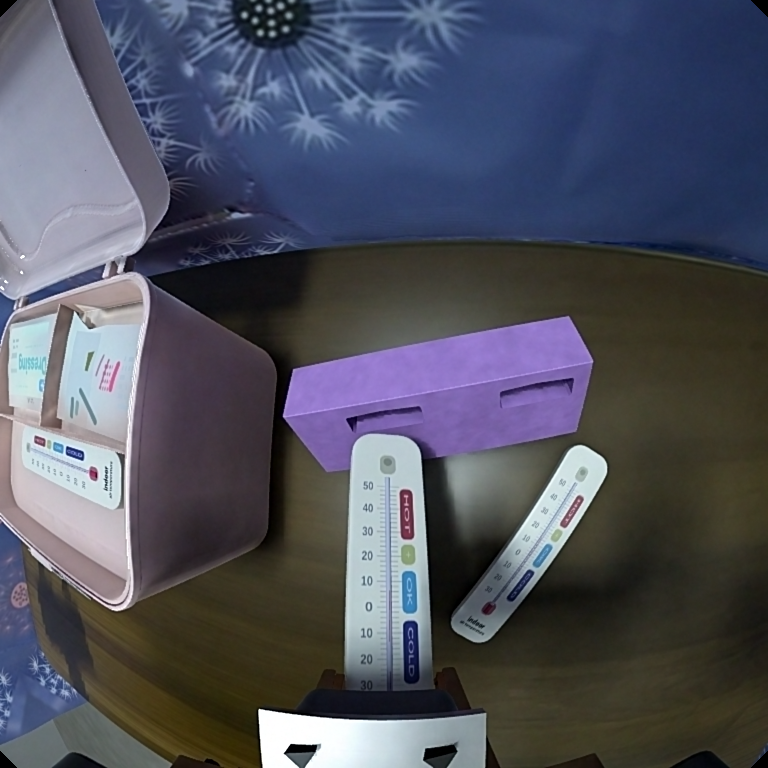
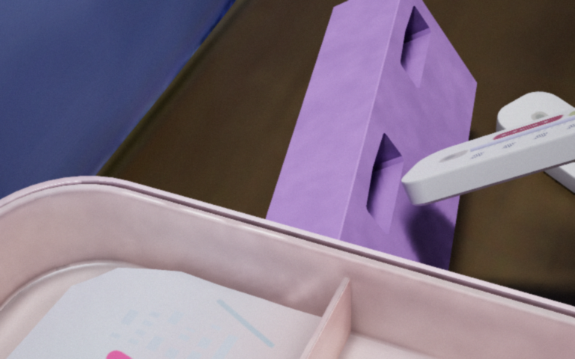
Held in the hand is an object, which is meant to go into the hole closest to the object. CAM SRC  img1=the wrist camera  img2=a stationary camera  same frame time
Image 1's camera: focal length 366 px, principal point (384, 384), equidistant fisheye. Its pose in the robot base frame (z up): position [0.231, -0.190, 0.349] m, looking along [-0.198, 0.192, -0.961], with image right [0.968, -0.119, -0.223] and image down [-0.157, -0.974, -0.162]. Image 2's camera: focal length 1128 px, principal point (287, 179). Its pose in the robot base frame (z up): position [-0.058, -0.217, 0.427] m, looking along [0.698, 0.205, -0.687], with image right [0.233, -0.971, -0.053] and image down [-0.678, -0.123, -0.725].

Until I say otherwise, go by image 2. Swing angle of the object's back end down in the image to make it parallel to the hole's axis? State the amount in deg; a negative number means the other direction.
-1

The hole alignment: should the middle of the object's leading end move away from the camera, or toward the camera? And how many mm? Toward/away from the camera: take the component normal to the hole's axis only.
Toward, 1.5 mm

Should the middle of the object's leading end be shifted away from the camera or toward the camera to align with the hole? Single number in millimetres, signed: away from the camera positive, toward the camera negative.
-1.5

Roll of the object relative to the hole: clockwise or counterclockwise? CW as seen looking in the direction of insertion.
Clockwise

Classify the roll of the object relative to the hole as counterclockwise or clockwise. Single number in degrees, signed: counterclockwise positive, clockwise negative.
-24

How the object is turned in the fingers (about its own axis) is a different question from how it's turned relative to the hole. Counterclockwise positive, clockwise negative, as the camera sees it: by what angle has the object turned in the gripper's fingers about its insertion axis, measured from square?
-11°
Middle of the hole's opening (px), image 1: (385, 419)
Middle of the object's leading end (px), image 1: (385, 438)
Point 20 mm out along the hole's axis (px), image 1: (385, 456)
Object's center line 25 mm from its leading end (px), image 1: (386, 487)
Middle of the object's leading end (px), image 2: (412, 182)
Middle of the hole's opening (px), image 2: (384, 181)
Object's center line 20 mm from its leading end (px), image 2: (470, 165)
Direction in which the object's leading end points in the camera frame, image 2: [-0.82, 0.27, 0.51]
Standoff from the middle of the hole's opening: 8.2 mm
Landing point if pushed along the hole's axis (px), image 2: (390, 190)
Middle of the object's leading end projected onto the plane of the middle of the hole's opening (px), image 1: (385, 424)
